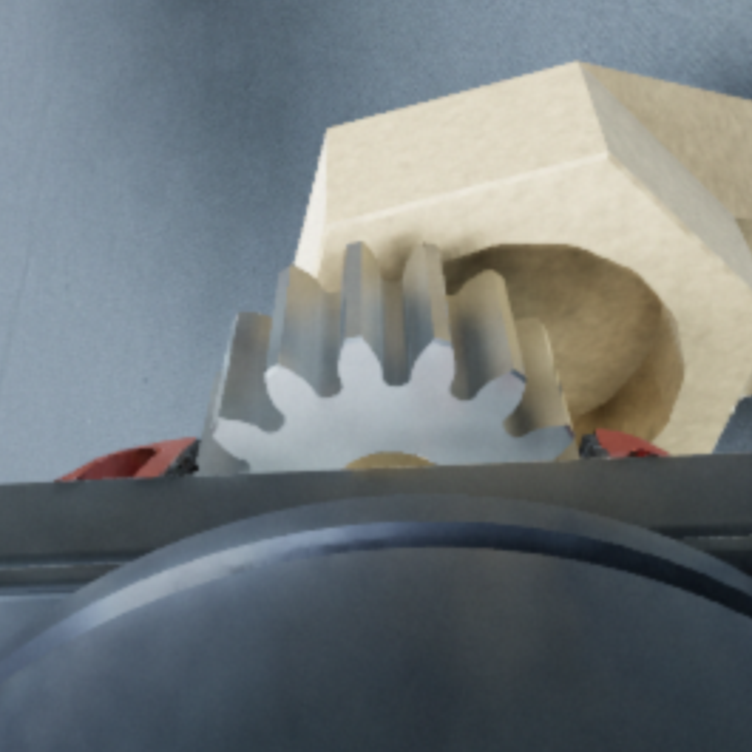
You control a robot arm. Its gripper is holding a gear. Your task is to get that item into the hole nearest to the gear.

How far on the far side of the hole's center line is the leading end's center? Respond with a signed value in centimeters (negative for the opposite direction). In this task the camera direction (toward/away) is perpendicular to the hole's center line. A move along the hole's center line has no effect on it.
-0.63
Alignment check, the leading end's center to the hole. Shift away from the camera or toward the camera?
away
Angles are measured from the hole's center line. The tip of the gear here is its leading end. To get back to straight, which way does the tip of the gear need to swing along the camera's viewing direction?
Toward the camera
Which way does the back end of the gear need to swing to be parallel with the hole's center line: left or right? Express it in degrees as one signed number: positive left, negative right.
1
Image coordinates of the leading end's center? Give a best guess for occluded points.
[387, 397]
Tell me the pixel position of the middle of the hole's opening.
[519, 383]
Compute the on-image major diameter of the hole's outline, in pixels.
329
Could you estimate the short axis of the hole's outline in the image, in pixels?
259
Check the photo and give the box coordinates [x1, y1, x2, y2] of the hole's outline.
[355, 243, 684, 503]
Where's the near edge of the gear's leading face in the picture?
[365, 238]
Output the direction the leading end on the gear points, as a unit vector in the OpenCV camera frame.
[-0.03, -0.48, 0.88]
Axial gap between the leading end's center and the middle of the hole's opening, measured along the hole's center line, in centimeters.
0.79 cm
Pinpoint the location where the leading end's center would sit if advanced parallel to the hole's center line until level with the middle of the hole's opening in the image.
[385, 359]
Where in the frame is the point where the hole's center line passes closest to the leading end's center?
[526, 422]
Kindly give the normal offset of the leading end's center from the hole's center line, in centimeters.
1.81
